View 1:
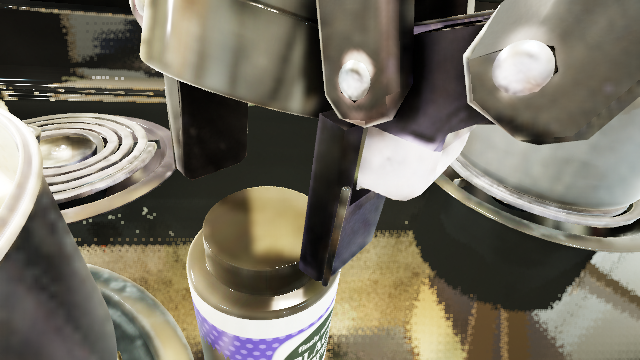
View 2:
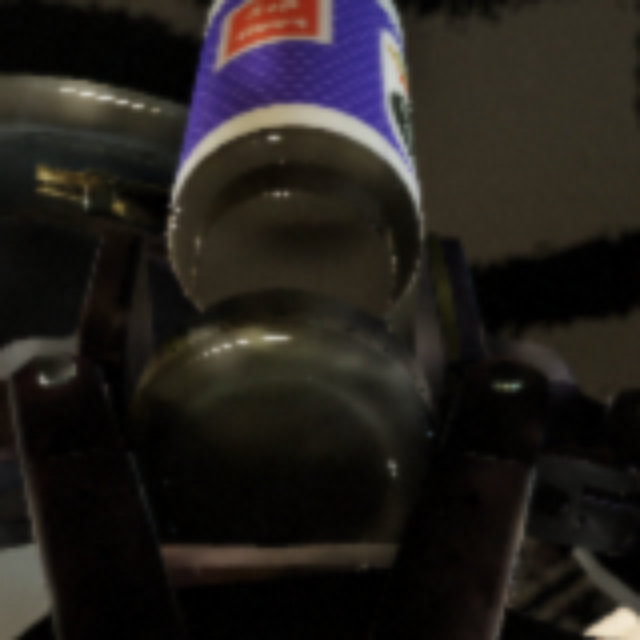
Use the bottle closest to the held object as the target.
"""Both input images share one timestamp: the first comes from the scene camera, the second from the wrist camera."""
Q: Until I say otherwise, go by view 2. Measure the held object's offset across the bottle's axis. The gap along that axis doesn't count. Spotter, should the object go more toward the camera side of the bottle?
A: Yes

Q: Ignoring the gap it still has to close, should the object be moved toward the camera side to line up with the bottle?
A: Yes

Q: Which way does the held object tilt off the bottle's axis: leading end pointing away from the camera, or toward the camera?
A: away

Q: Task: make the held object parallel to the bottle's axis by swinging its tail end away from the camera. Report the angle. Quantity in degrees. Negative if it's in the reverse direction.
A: 17
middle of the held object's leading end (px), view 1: (258, 87)
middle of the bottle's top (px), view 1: (267, 220)
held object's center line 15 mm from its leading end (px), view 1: (275, 10)
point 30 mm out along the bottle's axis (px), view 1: (267, 120)
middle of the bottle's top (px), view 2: (294, 281)
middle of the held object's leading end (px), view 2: (284, 433)
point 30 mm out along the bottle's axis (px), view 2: (290, 390)
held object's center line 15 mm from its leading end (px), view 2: (281, 476)
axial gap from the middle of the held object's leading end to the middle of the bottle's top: 37.7 mm
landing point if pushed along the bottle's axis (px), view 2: (290, 291)
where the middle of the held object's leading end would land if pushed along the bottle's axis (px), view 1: (259, 222)

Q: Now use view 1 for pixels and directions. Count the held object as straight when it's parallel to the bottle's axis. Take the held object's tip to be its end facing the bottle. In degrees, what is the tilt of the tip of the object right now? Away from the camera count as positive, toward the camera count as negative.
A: -11°
